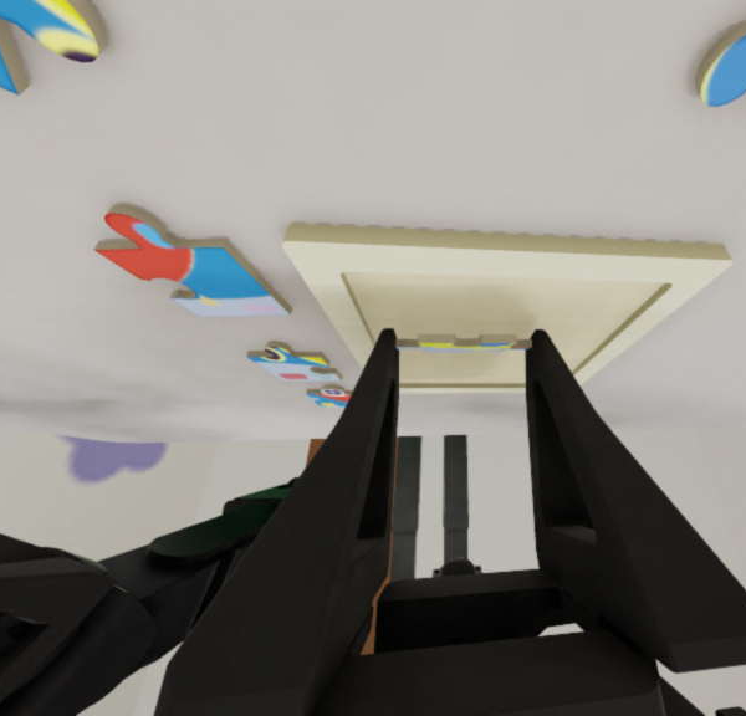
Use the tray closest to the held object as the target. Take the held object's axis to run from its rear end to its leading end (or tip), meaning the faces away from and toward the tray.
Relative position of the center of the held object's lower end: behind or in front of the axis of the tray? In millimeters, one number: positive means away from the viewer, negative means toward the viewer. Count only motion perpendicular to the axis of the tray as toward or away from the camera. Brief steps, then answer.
Leading end at [464, 340], tray at [491, 345]
Gap along the axis ≈ 5.4 mm
Pushed straight on, it lands at [464, 327]
Its miss has a component of 19.7 px toward the viewer
Scale that way ≈ 1.29 px/mm
Offset = 19.7 / 1.29 = 15.3 mm
=> -15.3
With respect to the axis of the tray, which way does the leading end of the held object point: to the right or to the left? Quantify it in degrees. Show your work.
Leading end at [464, 340]
10 mm back along its center line: [464, 370]
If it were straight, that would be at [465, 368]
The difference has a component of 0.9 px to the left
At about 3.02 px/mm, that's 0.9 / 3.02 = 0.3 mm
Its rear end leans asin(0.3 / 10) = 2° that way, so its leading end points to the right
=> Right, 2°
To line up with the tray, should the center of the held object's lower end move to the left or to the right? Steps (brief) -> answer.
Leading end at [464, 340], tray at [491, 345]
Gap along the axis ≈ 5.4 mm
Pushed straight on, it lands at [464, 327]
Its miss has a component of 25.7 px to the left
Scale that way ≈ 2.7 px/mm
Offset = 25.7 / 2.7 = 9.5 mm
=> Right
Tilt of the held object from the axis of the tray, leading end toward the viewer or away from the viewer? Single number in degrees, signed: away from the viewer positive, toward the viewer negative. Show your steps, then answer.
If it were straight, the held object would be seen about 62° from end-on
It's seen about 82° from end-on
Its rear end leans 82 - 62 = 20° away from the viewer, so its leading end points toward the viewer
=> -20
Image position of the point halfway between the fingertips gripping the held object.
[464, 337]
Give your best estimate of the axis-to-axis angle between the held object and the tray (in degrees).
20°
